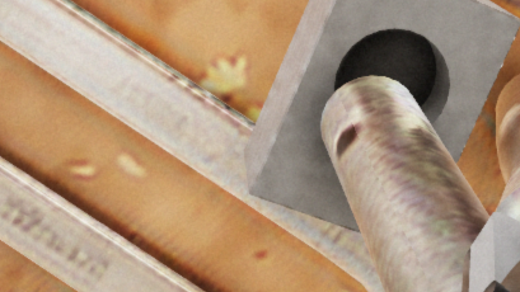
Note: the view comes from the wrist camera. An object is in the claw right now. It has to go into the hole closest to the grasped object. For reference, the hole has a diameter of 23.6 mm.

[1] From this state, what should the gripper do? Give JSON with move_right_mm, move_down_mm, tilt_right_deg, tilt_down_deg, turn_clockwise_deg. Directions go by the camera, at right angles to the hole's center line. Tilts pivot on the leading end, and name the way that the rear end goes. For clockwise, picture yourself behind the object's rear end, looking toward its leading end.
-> {"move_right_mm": 5.5, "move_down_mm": -5.8, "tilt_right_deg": -2, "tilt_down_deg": -6, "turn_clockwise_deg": 0}
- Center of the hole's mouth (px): (392, 86)
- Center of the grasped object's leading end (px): (370, 122)
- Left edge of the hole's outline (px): (334, 89)
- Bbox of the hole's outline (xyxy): [334, 28, 450, 142]
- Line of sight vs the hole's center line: 18.1°
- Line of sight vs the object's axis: 25.0°
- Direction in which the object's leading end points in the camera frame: [-0.22, -0.29, 0.93]
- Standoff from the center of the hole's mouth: 5 mm
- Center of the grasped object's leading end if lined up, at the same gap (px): (397, 92)
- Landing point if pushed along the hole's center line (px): (366, 115)
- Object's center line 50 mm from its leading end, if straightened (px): (424, 219)
